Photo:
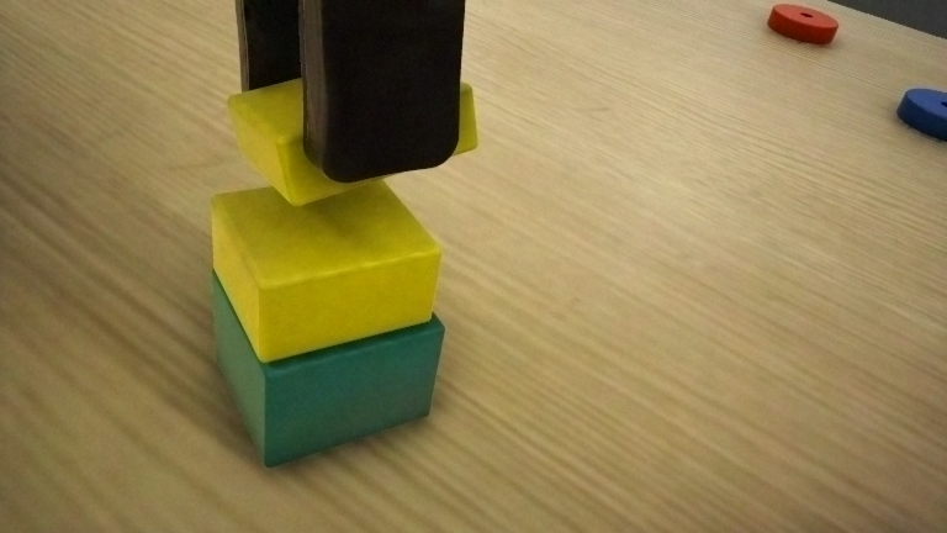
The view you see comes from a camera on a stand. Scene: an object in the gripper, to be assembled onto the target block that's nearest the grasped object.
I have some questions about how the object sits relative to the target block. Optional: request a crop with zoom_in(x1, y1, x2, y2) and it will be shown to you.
zoom_in(110, 0, 580, 470)
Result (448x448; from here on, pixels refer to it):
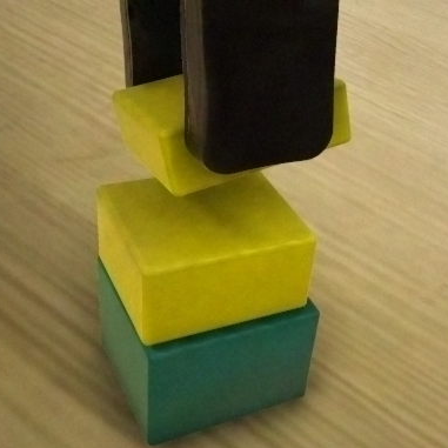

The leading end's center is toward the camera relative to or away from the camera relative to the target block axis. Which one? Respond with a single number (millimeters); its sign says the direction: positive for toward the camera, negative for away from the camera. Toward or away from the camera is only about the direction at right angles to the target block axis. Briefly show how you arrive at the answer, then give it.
Leading end at [235, 146], target block at [206, 209]
Gap along the axis ≈ 12.2 mm
Pushed straight on, it lands at [231, 204]
Its miss has a component of 7.3 px away from the camera
Scale that way ≈ 2.98 px/mm
Offset = 7.3 / 2.98 = 2.4 mm
Final answer: -2.4

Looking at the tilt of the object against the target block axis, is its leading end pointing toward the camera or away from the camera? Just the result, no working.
toward

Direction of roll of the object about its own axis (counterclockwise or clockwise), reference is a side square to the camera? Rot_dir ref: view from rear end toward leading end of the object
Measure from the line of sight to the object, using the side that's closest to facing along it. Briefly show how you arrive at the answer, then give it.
Across its leading end, its midline runs from [147, 173] to [315, 122]
Square to the camera, that would run from [143, 162] to [325, 130]
So it's rolled about 19° counterclockwise
Final answer: counterclockwise

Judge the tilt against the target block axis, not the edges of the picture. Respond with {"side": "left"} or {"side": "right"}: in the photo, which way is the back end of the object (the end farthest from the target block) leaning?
{"side": "left"}
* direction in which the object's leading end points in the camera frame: [0.11, 0.86, 0.50]
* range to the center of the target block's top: 13.7 cm
